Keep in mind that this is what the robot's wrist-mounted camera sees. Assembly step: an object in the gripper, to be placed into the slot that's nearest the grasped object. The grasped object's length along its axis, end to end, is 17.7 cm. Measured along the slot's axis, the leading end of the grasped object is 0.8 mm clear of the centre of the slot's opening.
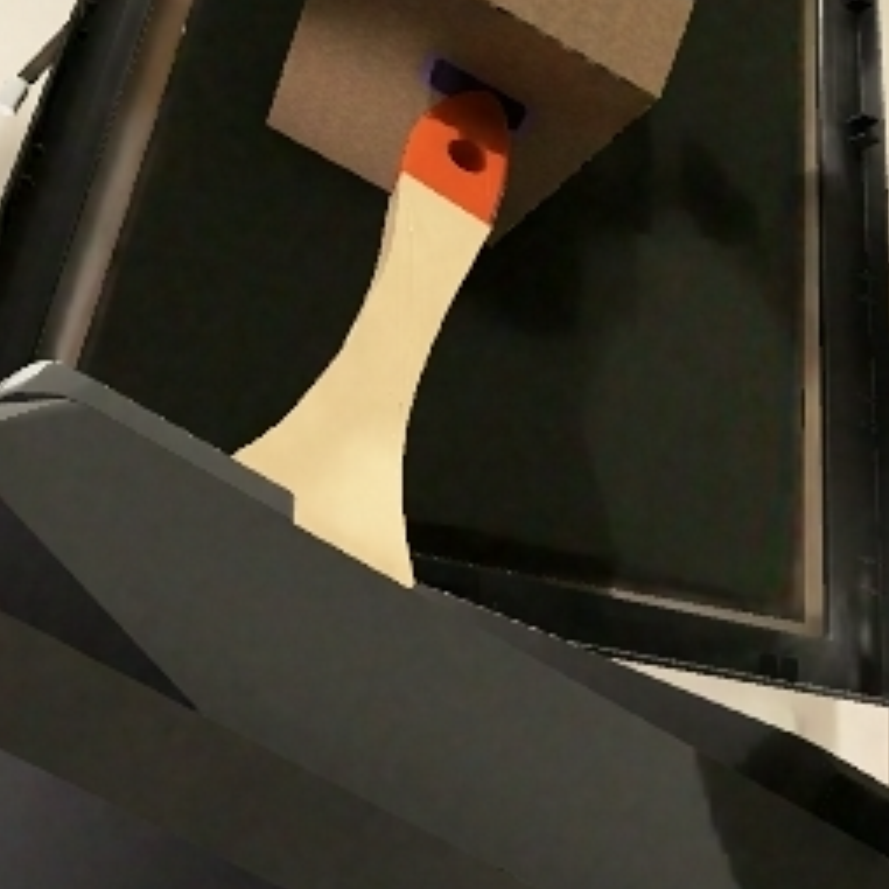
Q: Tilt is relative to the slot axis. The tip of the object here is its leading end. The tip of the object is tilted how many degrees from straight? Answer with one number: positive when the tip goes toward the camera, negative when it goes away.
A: -13°
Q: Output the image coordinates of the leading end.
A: (486, 103)
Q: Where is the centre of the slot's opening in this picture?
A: (477, 96)
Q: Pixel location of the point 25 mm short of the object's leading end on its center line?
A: (451, 176)
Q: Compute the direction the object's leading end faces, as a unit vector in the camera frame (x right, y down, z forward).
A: [0.36, -0.69, 0.63]
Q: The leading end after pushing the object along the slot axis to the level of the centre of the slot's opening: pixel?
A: (488, 100)
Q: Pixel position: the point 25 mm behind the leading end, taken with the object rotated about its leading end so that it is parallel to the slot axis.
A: (445, 191)
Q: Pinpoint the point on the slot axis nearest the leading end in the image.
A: (475, 99)
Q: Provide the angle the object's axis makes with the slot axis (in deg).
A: 13
